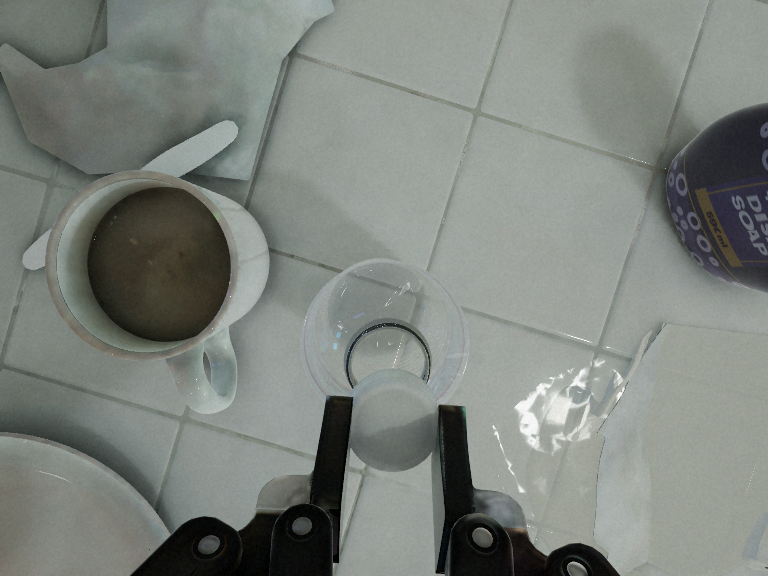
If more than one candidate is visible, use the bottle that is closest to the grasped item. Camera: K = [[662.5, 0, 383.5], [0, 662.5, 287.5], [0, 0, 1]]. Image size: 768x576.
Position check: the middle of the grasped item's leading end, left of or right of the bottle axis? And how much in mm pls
0.5 mm right

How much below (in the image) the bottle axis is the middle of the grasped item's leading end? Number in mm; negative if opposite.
11.0

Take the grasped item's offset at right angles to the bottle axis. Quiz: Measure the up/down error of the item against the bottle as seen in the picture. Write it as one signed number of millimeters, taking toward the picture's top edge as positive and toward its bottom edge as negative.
-11.0 mm

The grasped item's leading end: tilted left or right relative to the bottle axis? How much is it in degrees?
0.4° right

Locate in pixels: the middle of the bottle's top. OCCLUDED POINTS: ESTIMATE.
(388, 367)

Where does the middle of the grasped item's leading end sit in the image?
(391, 413)

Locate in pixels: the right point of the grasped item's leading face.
(437, 413)

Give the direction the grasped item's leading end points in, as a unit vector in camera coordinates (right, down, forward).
[-0.01, -0.10, 0.99]

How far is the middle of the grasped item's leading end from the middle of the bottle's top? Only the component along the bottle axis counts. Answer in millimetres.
Unclear from nearly end-on: probably 0 to 15 mm. A side view would settle it.

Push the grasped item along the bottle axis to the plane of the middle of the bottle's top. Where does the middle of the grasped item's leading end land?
(390, 404)
